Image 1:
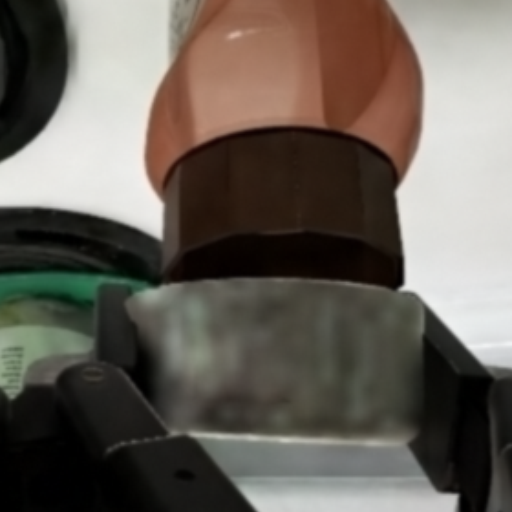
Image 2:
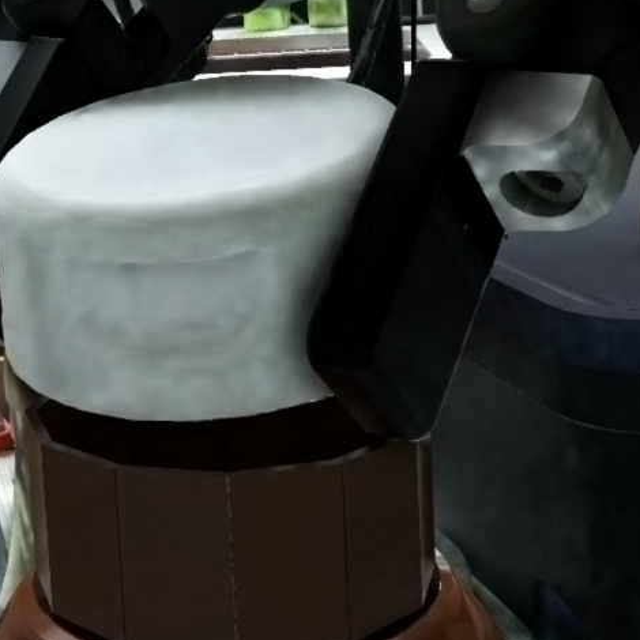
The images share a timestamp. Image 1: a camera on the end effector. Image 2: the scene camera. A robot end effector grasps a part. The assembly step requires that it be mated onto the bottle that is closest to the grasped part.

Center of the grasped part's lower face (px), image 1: x=266, y=306
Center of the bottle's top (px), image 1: x=280, y=280
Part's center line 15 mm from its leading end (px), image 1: x=268, y=387
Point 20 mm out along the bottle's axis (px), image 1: x=284, y=376
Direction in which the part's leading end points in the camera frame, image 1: [0.05, -0.95, 0.30]
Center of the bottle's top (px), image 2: x=223, y=404
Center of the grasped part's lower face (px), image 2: x=221, y=313
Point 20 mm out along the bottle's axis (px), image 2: x=214, y=239
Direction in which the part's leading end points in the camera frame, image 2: [0.18, 0.94, 0.29]
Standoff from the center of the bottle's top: 8.9 mm
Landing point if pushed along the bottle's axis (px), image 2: x=225, y=383
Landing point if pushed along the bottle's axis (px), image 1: x=265, y=264
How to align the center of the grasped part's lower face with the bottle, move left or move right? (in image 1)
Right
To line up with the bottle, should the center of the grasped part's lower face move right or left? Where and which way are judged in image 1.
Right
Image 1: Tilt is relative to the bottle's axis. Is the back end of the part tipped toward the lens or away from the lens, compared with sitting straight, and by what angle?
Away from the lens, 11.5°
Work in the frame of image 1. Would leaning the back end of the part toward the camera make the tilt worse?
No
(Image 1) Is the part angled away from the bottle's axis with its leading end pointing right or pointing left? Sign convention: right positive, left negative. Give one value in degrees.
0.5
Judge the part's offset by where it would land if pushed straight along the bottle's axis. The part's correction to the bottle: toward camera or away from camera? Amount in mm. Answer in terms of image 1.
Away from camera, 7.8 mm.
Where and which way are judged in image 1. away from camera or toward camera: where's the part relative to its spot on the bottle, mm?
toward camera, 7.8 mm
